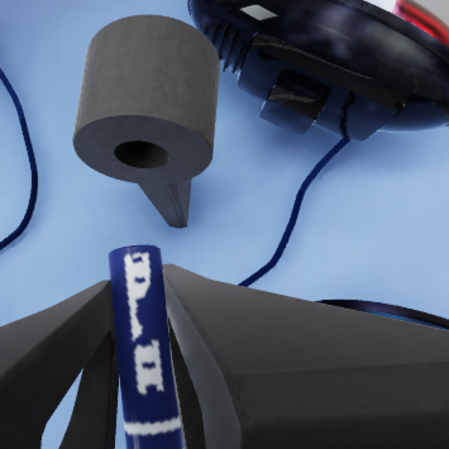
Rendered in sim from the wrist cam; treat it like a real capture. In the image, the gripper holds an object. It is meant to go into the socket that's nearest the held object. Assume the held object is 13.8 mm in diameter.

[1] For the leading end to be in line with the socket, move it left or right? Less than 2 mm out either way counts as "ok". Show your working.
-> Leading end at (133, 247), socket at (141, 155)
Gap along the axis ≈ 25.5 mm
Pushed straight in, it lands at (144, 157)
Its miss has a component of 2.8 px right
Scale that way ≈ 3.67 px/mm
Offset = 2.8 / 3.67 = 0.8 mm
Answer: ok
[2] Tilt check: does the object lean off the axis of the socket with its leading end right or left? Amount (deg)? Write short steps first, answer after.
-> Leading end at (133, 247)
30 mm back along its center line: (146, 364)
If it were straight, that would be at (119, 364)
The difference has a component of 26.8 px right
At about 4.05 px/mm, that's 26.8 / 4.05 = 6.6 mm
Its back end leans asin(6.6 / 30) = 13° that way, so its leading end points left
Answer: Left, 13°
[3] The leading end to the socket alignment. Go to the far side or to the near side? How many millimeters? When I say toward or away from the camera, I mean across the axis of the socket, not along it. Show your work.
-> Leading end at (133, 247), socket at (141, 155)
Gap along the axis ≈ 25.5 mm
Pushed straight in, it lands at (144, 157)
Its miss has a component of 1.4 px to the far side
Scale that way ≈ 1.77 px/mm
Offset = 1.4 / 1.77 = 0.8 mm
Answer: Near side, 0.8 mm
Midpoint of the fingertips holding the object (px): (139, 294)
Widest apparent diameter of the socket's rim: 56 px
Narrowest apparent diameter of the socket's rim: 27 px
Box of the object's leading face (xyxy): [107, 240, 160, 253]
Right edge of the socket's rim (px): (169, 158)
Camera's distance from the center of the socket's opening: 11.1 cm
